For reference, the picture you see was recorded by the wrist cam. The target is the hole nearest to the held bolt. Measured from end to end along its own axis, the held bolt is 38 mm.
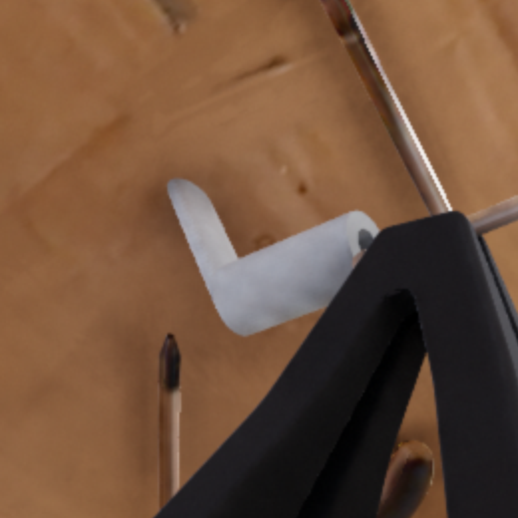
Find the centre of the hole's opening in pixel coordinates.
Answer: (369, 247)

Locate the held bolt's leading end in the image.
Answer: (357, 272)

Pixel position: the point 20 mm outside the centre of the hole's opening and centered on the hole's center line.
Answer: (477, 203)

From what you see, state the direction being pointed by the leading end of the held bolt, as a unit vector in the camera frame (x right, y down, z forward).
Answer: [-0.87, 0.39, 0.30]

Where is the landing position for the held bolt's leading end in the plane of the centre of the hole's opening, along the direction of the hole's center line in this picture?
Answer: (355, 273)

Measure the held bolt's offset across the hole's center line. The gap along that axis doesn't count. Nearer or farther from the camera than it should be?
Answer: nearer

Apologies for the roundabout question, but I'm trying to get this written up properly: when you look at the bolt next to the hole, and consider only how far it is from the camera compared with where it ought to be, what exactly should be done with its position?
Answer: Move it farther from the camera

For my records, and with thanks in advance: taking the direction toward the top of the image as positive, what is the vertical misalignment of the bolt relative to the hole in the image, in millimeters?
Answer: -3.0 mm

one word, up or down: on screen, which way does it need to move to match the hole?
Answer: up

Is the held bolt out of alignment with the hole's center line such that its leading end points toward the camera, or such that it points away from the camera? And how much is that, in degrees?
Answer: 3.5° toward

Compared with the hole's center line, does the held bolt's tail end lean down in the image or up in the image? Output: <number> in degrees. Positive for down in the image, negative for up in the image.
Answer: -0.7

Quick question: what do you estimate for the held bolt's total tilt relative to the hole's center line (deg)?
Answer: 3.6
